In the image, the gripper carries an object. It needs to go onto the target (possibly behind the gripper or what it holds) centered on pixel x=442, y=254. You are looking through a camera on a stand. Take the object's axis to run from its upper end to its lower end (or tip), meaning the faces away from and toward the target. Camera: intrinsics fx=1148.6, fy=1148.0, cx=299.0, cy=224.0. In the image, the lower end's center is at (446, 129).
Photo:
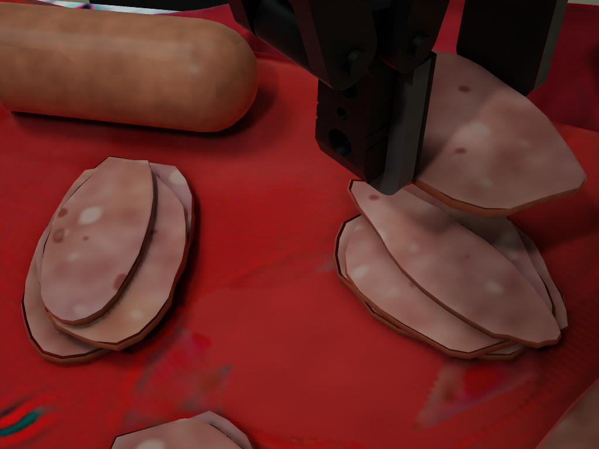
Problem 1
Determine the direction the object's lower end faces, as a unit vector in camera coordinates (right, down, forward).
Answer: [-0.07, 0.65, 0.76]
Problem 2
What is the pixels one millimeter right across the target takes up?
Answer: 4.0
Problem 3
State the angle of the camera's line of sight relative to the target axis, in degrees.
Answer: 40°
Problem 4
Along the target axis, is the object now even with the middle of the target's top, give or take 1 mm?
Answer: no
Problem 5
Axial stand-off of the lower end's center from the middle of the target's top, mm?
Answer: 40.1 mm
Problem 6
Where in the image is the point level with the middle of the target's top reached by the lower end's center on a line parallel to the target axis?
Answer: (451, 243)
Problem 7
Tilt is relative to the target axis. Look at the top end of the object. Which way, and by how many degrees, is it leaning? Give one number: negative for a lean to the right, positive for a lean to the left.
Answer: -11°
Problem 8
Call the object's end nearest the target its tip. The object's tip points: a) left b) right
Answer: a
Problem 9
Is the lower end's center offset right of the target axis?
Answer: yes
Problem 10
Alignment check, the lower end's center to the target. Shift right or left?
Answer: left
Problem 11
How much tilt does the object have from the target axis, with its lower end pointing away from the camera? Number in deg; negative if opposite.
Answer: 1
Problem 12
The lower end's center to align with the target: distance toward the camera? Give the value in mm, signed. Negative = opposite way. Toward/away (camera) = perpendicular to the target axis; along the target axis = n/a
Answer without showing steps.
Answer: 3.4
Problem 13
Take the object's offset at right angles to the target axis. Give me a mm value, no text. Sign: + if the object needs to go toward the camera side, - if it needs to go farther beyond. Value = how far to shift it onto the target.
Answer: 3.4
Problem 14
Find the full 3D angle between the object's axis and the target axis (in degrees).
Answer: 11°
